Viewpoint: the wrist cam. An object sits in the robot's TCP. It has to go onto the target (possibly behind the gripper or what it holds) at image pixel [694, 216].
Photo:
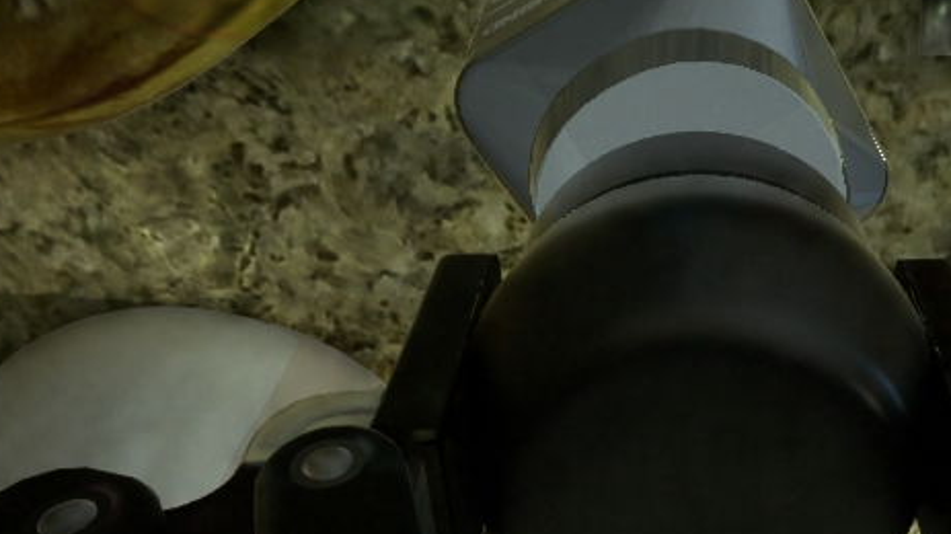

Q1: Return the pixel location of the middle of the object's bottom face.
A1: (697,293)
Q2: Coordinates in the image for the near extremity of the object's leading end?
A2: (666,130)
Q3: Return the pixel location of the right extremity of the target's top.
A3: (852,186)
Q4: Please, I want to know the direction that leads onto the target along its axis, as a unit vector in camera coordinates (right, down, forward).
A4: [-0.11, -0.47, 0.88]
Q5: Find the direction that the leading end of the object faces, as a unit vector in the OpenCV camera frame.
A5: [-0.04, -0.48, 0.88]
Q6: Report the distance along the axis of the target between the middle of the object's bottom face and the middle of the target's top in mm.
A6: 2.5 mm
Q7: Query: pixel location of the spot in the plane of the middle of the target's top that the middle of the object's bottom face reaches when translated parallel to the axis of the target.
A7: (696,284)
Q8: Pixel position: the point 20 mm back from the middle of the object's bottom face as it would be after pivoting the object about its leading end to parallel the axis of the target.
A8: (712,377)
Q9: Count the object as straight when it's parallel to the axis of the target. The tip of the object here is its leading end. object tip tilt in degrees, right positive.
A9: 4
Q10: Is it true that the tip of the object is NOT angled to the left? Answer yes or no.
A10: yes
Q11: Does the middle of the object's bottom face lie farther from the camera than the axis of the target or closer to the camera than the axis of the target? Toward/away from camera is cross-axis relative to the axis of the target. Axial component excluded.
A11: farther
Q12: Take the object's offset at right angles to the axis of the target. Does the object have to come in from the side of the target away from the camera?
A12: Yes
